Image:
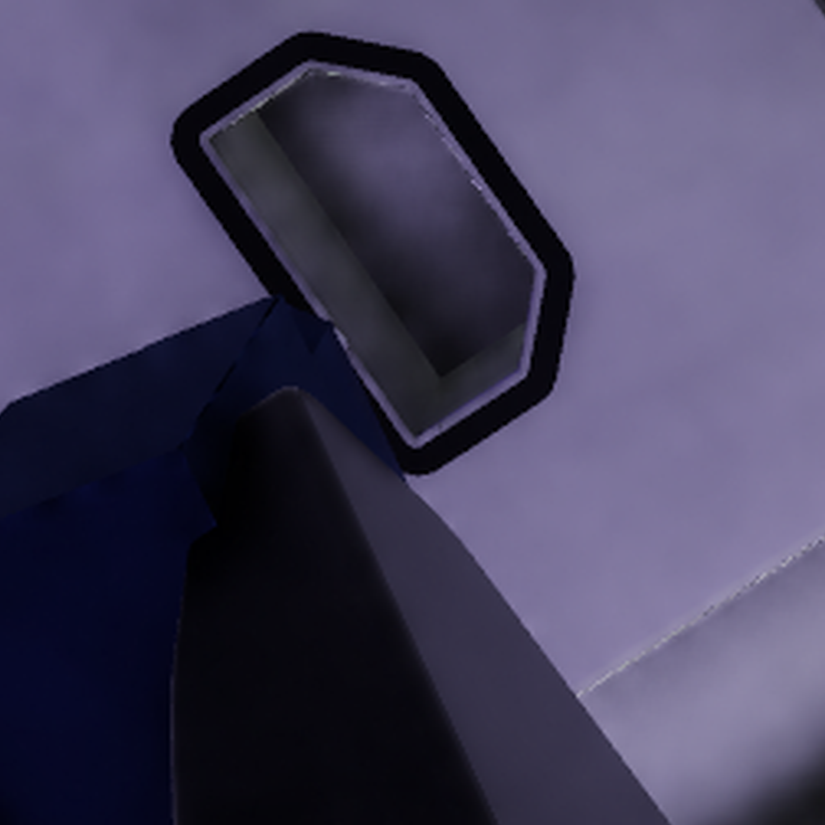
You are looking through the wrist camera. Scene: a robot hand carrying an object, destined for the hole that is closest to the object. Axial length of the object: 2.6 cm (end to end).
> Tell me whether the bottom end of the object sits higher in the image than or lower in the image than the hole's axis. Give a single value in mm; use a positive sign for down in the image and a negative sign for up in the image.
5.1
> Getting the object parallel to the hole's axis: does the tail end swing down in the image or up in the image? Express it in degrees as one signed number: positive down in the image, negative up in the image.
-5.6
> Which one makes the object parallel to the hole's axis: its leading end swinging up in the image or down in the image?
Down
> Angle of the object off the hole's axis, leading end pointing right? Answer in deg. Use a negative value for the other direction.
2.7
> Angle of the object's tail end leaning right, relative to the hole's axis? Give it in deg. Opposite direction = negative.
-2.7
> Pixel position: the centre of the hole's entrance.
(391, 235)
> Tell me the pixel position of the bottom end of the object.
(309, 487)
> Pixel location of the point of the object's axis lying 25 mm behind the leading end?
(163, 769)
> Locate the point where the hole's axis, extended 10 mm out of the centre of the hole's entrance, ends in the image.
(365, 279)
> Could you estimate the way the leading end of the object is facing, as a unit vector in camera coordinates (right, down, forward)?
[0.15, -0.17, 0.97]
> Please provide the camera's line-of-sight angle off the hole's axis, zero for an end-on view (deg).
14.0°
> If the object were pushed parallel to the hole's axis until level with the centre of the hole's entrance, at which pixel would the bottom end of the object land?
(390, 333)
